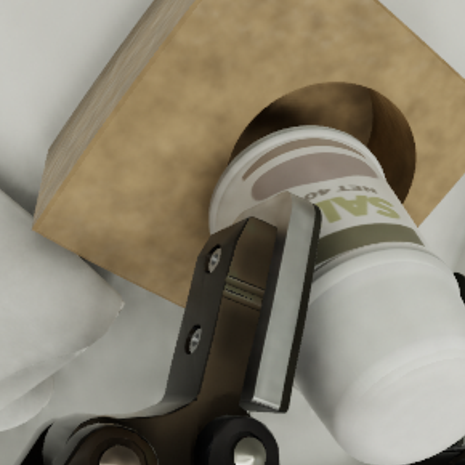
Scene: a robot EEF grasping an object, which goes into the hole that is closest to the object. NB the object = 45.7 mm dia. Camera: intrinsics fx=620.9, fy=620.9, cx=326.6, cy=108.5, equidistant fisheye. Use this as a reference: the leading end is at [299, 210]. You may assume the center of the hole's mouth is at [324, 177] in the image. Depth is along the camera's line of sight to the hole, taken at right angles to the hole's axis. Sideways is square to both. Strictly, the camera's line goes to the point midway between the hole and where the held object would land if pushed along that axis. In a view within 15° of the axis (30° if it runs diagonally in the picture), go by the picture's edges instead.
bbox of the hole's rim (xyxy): [225, 82, 416, 259]
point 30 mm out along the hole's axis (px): [368, 243]
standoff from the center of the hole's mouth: 1.5 mm
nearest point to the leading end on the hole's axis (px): [326, 179]
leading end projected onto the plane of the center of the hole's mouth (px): [297, 207]
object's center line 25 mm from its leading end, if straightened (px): [330, 268]
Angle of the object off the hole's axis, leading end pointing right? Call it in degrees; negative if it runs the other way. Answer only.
-1
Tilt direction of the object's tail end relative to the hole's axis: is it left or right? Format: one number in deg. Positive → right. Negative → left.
+1
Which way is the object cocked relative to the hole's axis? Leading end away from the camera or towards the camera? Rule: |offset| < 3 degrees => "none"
none
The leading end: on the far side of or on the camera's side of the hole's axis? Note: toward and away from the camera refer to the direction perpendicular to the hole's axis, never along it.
far side
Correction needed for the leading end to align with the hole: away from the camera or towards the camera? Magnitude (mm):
towards, 3.7 mm
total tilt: 2 degrees
